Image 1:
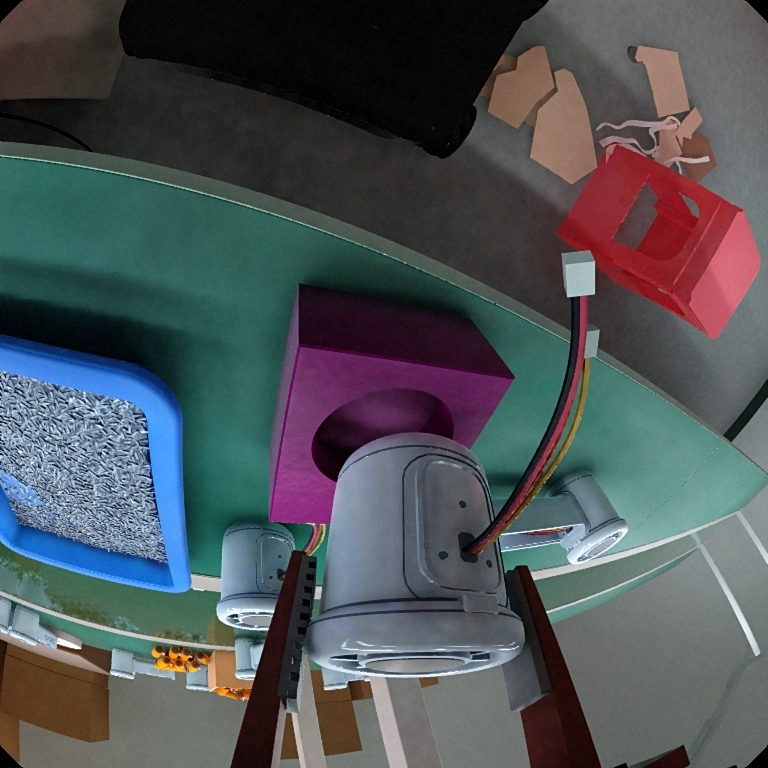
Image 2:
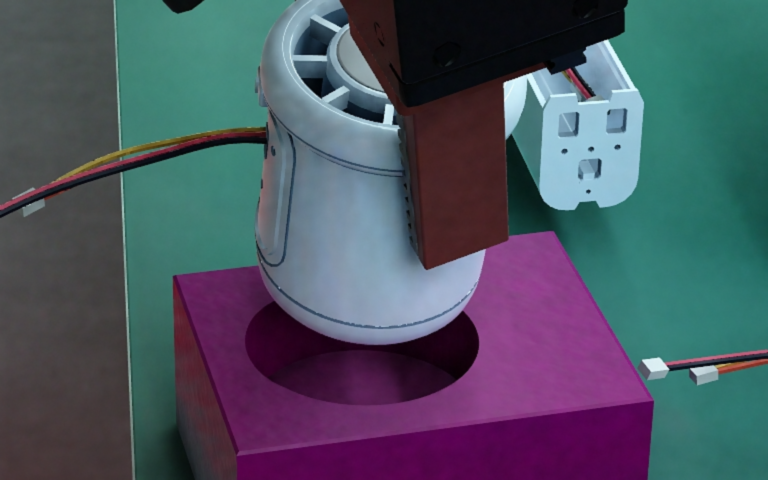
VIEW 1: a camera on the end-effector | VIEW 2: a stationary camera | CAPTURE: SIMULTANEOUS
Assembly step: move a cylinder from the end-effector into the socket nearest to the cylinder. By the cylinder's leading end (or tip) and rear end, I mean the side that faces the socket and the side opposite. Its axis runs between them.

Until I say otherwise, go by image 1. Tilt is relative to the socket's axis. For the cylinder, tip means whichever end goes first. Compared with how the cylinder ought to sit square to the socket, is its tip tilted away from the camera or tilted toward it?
Away from the camera
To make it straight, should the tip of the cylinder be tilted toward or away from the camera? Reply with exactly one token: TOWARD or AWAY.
TOWARD
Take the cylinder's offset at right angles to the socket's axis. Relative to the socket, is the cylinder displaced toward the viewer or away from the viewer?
Away from the viewer
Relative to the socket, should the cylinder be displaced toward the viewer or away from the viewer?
Toward the viewer
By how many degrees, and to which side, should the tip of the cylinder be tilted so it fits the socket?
12.2° to the left
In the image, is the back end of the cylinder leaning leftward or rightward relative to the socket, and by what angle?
Leftward, 12.2°
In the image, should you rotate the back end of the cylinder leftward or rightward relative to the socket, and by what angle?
Rightward, 12.2°
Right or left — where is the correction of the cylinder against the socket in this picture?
Left
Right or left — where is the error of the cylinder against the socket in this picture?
Right
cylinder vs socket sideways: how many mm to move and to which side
5.7 mm, left
